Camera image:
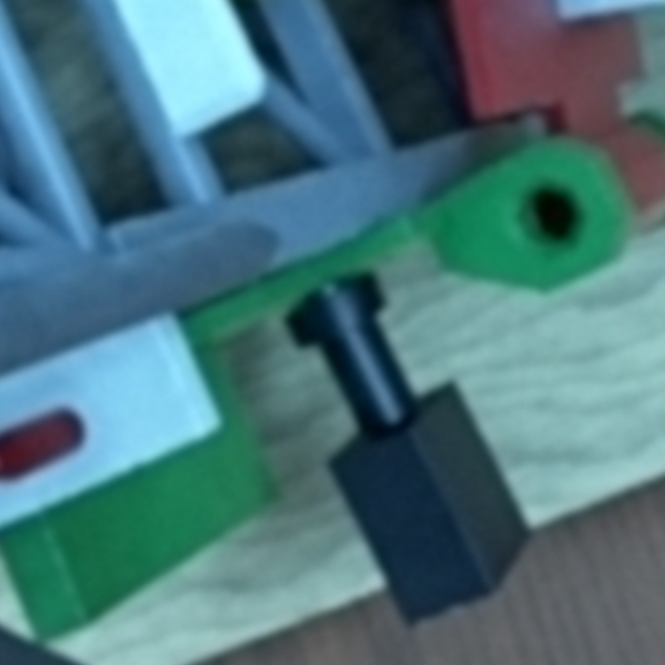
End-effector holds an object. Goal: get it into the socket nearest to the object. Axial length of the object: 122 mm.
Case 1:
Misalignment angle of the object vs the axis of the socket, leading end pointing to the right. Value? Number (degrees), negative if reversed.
8

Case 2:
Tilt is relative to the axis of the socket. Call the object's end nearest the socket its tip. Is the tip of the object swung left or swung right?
It's swung right.

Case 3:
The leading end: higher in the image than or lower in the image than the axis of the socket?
higher

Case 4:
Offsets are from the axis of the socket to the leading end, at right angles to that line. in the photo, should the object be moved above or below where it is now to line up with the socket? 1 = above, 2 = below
2

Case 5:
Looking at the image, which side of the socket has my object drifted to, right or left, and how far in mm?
Left, 11.5 mm

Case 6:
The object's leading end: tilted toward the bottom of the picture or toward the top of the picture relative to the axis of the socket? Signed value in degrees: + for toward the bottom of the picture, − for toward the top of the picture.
-3

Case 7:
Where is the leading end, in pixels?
(270, 240)

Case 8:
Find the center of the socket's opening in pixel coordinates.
(544, 217)

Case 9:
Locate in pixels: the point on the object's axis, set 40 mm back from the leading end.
(39, 321)

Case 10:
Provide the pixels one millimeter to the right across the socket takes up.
8.5

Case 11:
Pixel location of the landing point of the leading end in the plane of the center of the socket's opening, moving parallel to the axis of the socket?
(448, 181)
